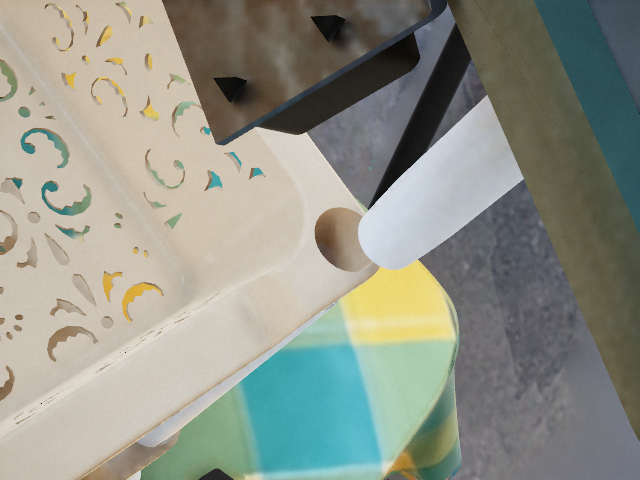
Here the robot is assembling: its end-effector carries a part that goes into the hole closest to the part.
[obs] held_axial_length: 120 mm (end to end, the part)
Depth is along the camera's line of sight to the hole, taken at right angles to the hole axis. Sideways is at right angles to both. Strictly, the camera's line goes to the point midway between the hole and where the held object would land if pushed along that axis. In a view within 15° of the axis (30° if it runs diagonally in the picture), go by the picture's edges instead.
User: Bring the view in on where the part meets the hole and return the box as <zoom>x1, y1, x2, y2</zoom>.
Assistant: <zoom>310, 100, 580, 370</zoom>
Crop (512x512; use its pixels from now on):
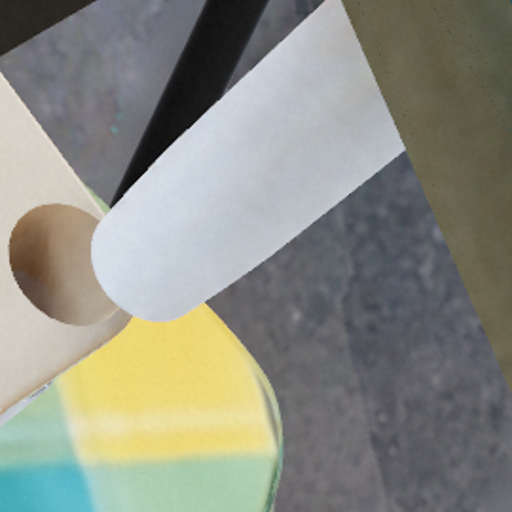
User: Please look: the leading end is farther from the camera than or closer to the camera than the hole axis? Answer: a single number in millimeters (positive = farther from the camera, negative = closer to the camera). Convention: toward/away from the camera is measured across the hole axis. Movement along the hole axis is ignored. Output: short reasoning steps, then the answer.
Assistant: Leading end at (145, 265), hole at (68, 264)
Gap along the axis ≈ 8.0 mm
Pushed straight in, it lands at (114, 291)
Its miss has a component of 16.9 px farther from the camera
Scale that way ≈ 6.49 px/mm
Offset = 16.9 / 6.49 = 2.6 mm
Answer: 2.6
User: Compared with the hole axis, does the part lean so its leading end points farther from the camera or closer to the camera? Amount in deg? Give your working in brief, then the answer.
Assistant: If it were straight, the part would be seen about 39° from end-on
It's seen about 38° from end-on
Its back end leans 39 - 38 = 1° closer to the camera, so its leading end points farther from the camera
Answer: Farther, 1 degree
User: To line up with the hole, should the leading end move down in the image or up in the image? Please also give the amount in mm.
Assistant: Up, 6.1 mm
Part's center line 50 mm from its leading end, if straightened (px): (374, 71)
